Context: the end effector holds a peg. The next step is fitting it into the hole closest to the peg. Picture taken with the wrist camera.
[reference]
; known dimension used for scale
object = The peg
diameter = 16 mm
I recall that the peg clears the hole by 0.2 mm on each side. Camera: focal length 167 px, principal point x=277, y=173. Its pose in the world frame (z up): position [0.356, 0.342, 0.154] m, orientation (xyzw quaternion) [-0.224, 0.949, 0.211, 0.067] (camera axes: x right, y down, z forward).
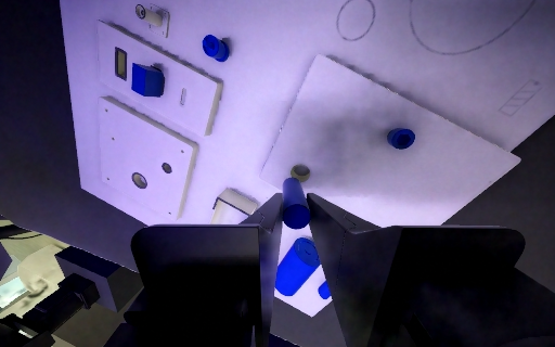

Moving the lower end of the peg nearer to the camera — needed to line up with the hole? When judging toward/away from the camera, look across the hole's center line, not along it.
Yes
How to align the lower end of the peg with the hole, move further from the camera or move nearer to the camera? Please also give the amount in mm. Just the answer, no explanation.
Nearer, 9.6 mm
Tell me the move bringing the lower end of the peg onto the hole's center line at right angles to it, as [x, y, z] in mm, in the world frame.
[-1.9, -10.2, 0.0]
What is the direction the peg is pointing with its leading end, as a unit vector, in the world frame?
[0.14, 0.18, -0.97]
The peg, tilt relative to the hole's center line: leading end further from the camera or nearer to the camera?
Further
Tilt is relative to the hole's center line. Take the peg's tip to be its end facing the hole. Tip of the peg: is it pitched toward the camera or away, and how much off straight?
Away, 9°
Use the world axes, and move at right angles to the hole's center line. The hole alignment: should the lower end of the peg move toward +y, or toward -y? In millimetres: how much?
-y, 10.2 mm
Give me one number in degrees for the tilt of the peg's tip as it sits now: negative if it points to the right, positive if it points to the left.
+10°
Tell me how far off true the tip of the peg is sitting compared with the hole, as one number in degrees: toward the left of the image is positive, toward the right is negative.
10°
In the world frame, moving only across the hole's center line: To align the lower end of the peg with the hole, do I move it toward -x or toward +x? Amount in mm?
-x, 1.9 mm
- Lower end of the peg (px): x=291, y=186
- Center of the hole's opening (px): x=300, y=173
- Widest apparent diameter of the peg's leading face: 19 px
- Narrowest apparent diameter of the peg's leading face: 18 px
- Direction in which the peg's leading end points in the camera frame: [0.03, -0.28, 0.96]
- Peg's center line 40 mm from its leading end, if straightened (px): x=282, y=214
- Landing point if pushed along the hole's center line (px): x=293, y=181
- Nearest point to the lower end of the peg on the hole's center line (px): x=299, y=177
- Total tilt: 13°
